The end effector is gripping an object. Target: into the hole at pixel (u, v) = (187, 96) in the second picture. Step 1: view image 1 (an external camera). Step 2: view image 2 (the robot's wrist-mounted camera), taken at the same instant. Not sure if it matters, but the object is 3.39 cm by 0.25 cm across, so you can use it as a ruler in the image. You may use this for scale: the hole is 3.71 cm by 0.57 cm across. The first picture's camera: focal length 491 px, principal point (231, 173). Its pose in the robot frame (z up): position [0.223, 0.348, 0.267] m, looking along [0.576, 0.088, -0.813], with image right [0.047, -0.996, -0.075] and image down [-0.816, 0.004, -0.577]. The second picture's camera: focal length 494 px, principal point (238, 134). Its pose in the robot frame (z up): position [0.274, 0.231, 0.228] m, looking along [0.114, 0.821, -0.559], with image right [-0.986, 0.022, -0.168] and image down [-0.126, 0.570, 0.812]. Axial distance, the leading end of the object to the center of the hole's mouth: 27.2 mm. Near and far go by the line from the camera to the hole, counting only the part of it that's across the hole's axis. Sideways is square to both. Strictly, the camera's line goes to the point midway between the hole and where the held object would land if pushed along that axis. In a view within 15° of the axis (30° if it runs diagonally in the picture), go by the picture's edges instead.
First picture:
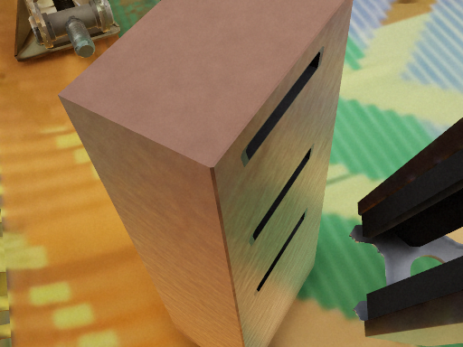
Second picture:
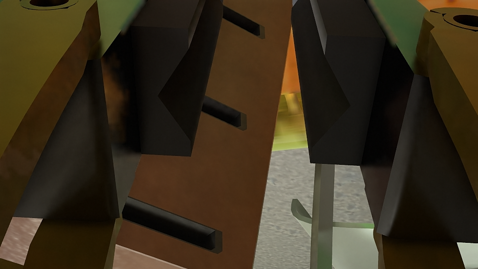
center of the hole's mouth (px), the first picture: (283, 192)
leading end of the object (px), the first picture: (351, 270)
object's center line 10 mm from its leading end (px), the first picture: (383, 272)
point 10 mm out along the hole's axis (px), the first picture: (312, 206)
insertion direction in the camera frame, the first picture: [-0.84, -0.40, 0.36]
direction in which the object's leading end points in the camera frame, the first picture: [-1.00, -0.07, 0.02]
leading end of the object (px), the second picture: (257, 9)
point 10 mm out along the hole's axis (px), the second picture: (201, 78)
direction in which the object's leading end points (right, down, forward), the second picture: [-0.01, 0.64, 0.76]
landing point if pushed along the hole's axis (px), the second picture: (215, 63)
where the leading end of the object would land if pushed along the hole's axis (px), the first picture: (275, 232)
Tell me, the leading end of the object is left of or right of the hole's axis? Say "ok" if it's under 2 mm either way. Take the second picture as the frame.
ok
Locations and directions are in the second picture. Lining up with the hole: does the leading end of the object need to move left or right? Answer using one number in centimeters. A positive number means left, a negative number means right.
0.0
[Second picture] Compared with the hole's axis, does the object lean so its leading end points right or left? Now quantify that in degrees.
29 deg right
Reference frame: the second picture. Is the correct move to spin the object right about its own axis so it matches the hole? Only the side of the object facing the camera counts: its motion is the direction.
no
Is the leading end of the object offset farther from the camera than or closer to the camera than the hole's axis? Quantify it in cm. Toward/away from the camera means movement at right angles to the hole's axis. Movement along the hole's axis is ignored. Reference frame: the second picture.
1.7 cm farther
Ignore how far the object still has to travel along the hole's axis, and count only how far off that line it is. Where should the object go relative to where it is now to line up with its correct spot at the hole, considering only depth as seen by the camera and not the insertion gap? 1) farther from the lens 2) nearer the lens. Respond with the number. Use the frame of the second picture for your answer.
2
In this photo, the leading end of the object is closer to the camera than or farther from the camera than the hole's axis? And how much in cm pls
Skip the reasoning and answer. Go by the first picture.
1.2 cm farther
